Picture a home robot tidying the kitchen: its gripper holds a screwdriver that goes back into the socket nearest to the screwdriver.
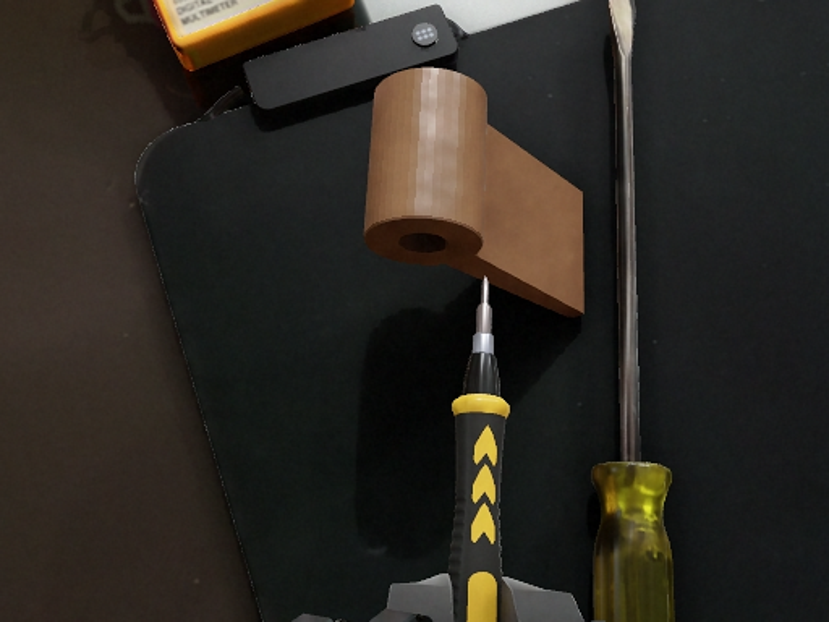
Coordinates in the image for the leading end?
(485, 276)

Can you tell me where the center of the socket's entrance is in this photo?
(423, 243)

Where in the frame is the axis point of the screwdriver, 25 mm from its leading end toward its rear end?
(482, 366)

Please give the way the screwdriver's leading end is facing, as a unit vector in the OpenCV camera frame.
[0.06, -0.95, 0.31]

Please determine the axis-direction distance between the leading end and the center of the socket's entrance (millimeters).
10.1

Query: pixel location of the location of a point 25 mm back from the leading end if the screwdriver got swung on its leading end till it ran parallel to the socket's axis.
(483, 366)

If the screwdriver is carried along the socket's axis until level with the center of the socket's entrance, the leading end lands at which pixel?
(486, 241)

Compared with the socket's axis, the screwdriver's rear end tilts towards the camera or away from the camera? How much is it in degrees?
1 degree away

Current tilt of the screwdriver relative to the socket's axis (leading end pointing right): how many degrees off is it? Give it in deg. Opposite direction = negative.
0

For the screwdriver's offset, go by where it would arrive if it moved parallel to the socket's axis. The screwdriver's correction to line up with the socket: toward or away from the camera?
Away

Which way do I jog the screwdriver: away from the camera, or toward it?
away

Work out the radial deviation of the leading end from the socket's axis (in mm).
17.4
